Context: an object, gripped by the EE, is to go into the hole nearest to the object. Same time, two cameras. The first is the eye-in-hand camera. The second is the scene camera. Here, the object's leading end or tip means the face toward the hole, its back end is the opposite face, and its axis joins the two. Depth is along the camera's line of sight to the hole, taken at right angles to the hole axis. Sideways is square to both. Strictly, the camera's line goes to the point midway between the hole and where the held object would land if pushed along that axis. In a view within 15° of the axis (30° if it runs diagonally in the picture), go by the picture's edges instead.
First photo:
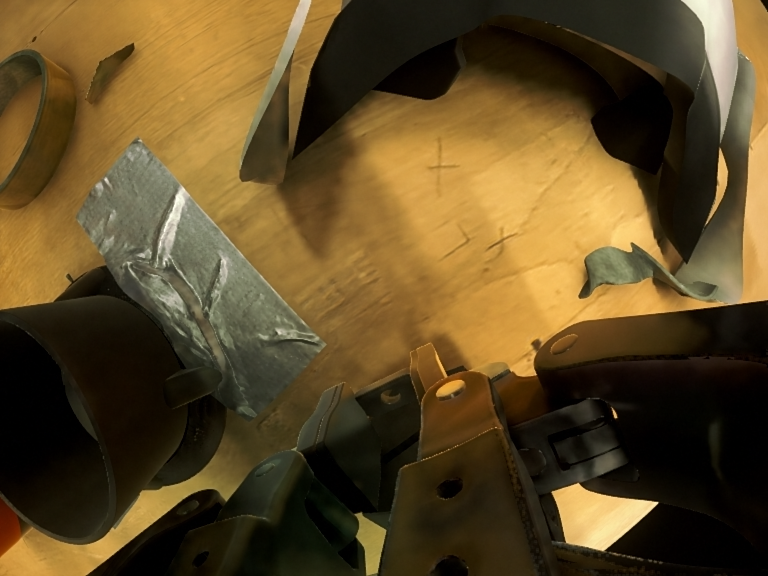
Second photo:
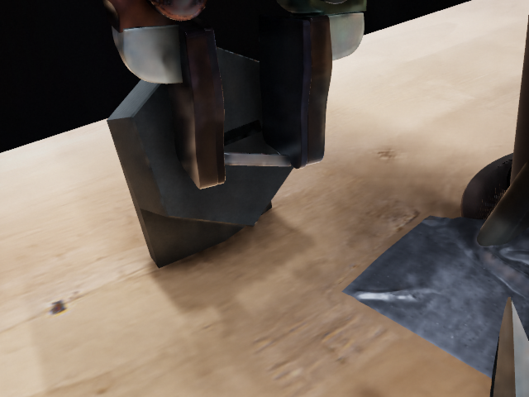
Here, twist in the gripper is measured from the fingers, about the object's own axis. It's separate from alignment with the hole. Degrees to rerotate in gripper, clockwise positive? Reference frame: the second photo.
-13°
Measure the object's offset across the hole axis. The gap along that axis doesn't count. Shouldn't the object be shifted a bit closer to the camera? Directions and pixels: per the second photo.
No
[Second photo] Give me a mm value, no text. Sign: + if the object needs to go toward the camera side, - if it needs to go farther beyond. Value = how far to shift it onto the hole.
-1.3
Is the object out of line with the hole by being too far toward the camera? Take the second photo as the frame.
Yes
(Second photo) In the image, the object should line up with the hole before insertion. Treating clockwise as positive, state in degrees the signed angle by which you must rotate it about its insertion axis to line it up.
-22°
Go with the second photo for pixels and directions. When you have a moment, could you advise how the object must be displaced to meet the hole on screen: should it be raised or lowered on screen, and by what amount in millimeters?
Raised, 5.3 mm
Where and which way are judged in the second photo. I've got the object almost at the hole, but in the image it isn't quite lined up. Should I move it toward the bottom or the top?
top
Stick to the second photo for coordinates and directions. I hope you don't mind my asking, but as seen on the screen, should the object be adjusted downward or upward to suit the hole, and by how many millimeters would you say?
Upward, 5.3 mm
